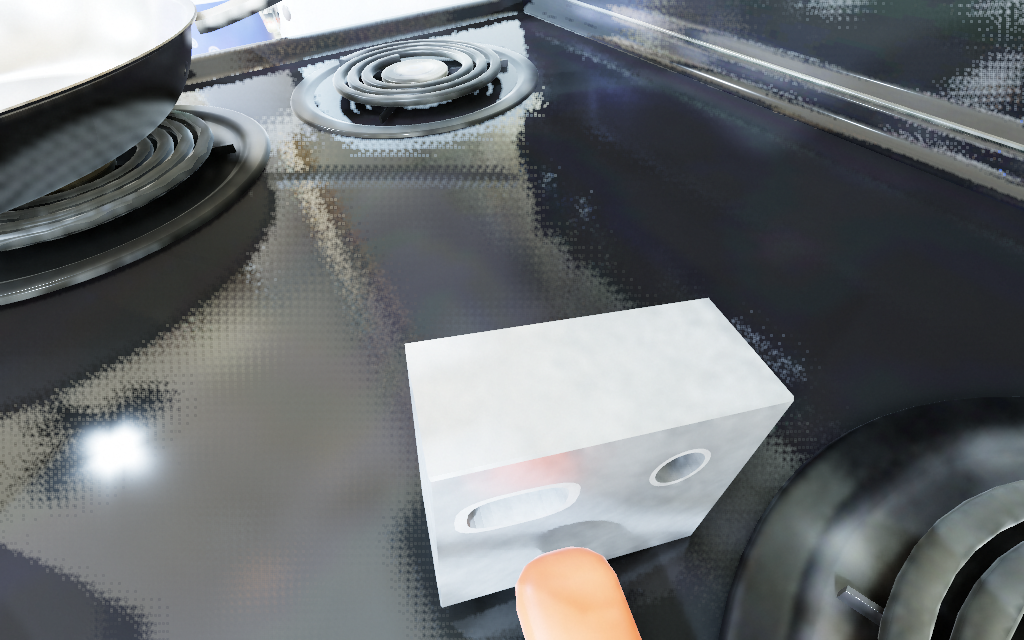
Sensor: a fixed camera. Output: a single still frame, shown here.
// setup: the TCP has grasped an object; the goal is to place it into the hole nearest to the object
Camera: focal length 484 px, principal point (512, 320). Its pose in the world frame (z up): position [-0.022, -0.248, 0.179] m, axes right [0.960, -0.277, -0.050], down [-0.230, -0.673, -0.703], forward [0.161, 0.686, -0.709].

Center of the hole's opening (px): (519, 508)
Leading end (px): (554, 555)
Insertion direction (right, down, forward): [-0.28, -0.67, 0.69]
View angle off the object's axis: 71°
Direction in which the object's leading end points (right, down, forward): [-0.28, -0.66, 0.70]
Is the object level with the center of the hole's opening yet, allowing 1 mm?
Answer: No
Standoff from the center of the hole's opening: 6.7 mm
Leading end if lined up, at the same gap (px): (531, 547)
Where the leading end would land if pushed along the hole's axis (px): (541, 517)
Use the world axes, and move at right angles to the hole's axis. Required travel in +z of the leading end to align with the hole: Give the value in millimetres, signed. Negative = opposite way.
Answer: 6.6
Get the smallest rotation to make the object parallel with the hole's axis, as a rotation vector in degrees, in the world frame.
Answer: [1, 0, 0]
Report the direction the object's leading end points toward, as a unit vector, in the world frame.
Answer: [0.00, 1.00, -0.02]
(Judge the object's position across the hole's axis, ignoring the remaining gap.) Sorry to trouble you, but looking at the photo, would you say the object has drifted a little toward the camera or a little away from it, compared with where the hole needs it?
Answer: away
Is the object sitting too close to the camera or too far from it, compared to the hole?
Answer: Too far
